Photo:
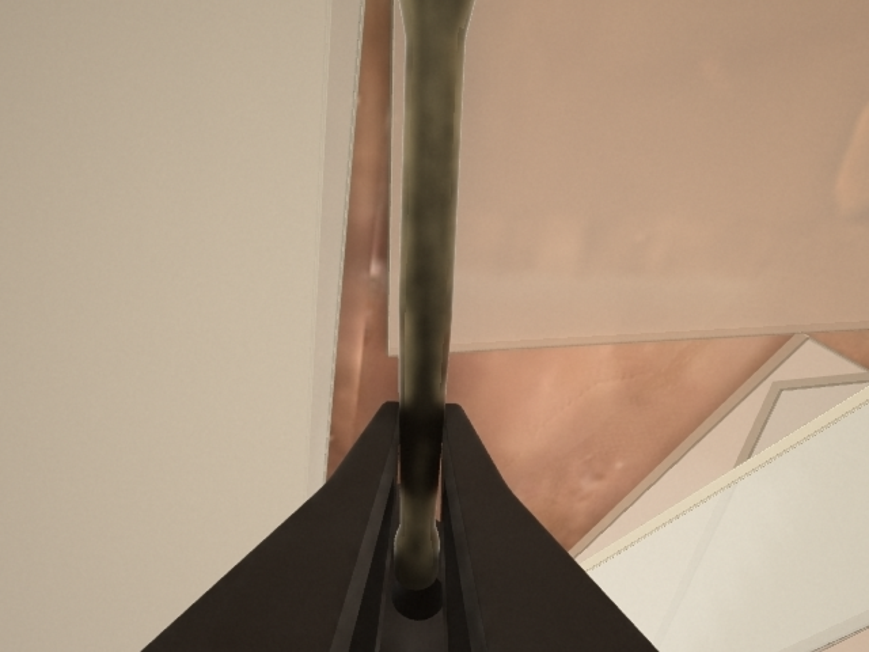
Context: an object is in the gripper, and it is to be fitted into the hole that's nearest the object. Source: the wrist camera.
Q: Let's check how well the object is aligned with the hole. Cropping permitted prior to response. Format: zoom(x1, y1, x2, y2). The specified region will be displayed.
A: zoom(280, 380, 510, 610)
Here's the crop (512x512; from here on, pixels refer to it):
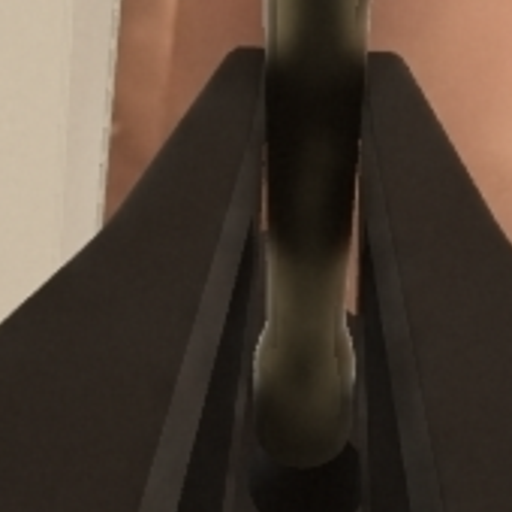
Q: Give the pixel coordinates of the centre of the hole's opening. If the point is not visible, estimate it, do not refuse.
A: (307, 477)
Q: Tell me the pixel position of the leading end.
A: (302, 431)
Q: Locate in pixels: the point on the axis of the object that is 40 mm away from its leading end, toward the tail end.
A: (314, 94)
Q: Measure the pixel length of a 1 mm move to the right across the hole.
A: 9.7
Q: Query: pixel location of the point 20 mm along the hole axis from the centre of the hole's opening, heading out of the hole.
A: (318, 344)
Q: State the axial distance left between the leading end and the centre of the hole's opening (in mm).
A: 5 mm
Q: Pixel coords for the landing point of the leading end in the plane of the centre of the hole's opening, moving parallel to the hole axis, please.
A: (299, 462)
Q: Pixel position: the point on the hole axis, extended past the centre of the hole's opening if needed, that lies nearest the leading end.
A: (309, 446)
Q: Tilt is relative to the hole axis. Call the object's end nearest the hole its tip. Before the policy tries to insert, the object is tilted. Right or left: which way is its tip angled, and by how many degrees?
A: Right, 2 degrees
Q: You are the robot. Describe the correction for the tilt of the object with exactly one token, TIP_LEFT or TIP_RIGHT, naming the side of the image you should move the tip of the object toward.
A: TIP_LEFT
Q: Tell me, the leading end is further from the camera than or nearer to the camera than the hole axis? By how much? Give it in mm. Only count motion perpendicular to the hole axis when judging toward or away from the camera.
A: further, 2 mm
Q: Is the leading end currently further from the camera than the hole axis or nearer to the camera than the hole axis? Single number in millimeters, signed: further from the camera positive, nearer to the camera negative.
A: 2
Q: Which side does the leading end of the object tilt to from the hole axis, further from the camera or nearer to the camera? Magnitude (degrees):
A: nearer, 7°
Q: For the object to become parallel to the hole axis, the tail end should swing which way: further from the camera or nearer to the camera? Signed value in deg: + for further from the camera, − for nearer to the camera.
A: -7
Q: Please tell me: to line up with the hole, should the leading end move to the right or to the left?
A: right
